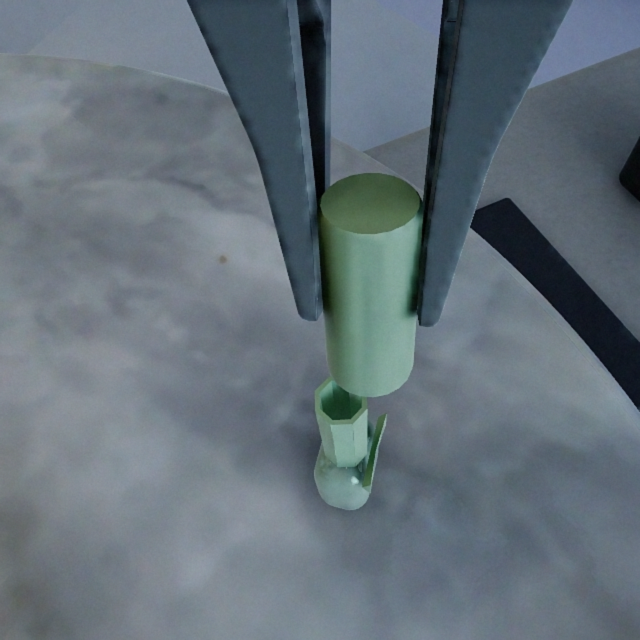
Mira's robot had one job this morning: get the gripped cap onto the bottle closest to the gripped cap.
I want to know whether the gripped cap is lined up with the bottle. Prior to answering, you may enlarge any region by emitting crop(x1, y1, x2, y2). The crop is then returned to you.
crop(170, 120, 560, 510)
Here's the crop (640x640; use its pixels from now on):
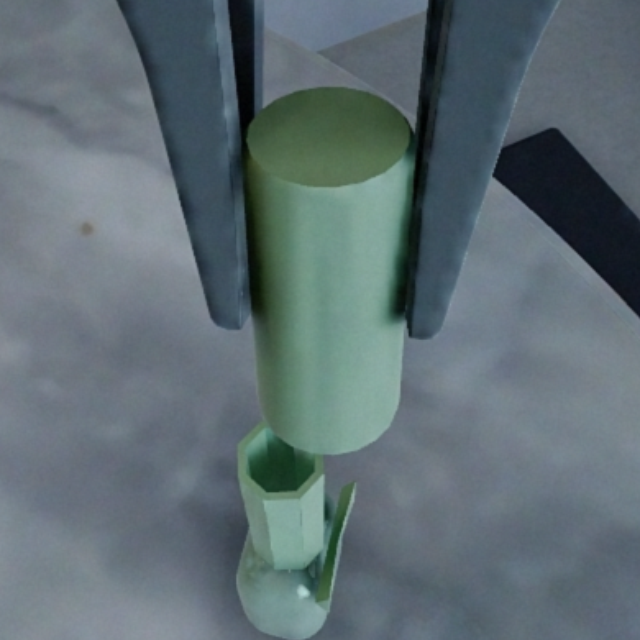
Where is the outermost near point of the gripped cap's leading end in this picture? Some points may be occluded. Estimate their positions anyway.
(332, 455)
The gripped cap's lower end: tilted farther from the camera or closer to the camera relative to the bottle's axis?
Closer
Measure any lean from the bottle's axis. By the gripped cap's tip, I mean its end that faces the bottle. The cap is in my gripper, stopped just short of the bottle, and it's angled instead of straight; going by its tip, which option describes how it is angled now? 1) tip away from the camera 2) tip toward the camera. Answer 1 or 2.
2
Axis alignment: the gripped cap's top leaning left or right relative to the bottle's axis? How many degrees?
0°
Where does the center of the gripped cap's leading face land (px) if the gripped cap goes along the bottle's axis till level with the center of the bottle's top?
(327, 465)
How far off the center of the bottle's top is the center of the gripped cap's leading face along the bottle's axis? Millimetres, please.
27.2 mm
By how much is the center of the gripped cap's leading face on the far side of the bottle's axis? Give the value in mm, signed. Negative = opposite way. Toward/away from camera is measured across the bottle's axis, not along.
-1.7
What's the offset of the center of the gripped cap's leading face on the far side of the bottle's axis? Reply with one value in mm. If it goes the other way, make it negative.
-1.7
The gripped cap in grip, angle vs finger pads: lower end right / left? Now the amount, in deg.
0°
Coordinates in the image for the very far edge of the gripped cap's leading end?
(323, 341)
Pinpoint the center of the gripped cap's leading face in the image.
(327, 395)
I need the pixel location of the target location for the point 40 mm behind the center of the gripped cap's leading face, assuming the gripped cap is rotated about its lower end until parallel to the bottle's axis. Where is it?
(329, 228)
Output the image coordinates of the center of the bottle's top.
(280, 458)
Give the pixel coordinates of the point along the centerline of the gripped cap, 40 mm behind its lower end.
(327, 185)
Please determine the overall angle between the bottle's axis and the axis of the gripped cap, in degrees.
9°
